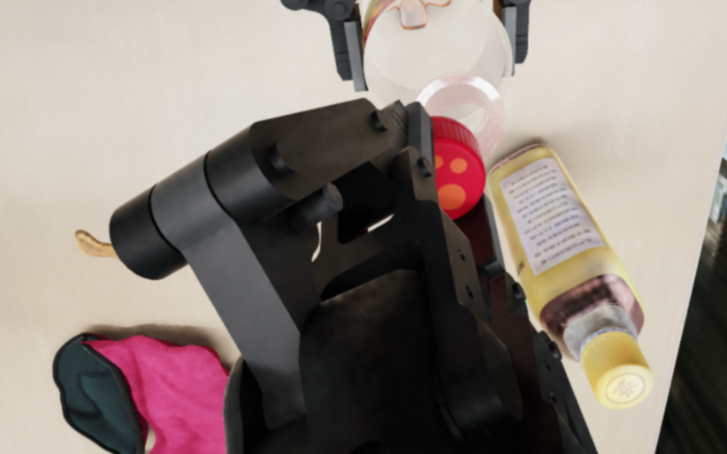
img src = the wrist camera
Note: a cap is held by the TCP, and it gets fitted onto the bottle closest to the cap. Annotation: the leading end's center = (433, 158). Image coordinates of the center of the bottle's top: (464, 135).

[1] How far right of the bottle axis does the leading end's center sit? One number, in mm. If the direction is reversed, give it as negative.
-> -11
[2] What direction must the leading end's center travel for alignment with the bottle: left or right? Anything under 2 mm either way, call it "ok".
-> Right
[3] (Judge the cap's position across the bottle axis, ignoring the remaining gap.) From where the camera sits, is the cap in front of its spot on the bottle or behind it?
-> behind
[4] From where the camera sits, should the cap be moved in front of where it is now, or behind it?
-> in front
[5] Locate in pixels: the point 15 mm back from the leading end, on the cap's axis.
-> (437, 181)
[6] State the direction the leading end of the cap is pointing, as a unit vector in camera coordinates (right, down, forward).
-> [-0.08, -0.41, 0.91]
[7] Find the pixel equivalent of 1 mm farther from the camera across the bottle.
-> 2.8
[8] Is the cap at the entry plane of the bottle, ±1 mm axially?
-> No
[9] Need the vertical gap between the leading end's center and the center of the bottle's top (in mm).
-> 6 mm
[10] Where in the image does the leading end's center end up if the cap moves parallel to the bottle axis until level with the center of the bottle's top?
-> (432, 149)
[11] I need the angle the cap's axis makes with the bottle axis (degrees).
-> 2°
